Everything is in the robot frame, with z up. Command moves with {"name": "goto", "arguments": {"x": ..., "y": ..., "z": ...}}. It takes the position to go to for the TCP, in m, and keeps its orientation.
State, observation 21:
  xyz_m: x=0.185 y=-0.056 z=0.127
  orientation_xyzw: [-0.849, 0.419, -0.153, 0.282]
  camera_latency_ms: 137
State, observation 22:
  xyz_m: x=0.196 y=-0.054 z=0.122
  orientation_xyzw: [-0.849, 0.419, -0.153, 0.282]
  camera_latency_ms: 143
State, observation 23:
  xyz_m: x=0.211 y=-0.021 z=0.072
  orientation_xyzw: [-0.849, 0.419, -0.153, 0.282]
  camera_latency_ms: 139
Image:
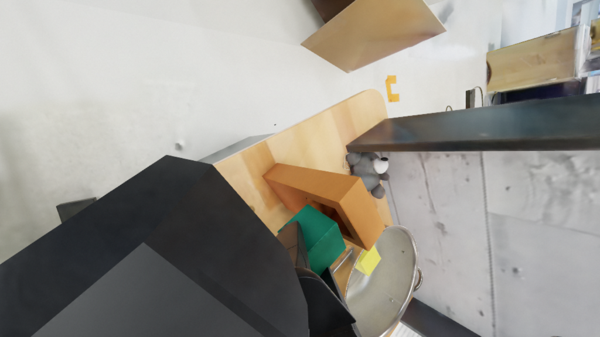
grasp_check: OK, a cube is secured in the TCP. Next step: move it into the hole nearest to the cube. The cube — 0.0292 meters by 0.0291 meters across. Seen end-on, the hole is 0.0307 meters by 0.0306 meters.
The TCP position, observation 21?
x=0.185 y=-0.056 z=0.127
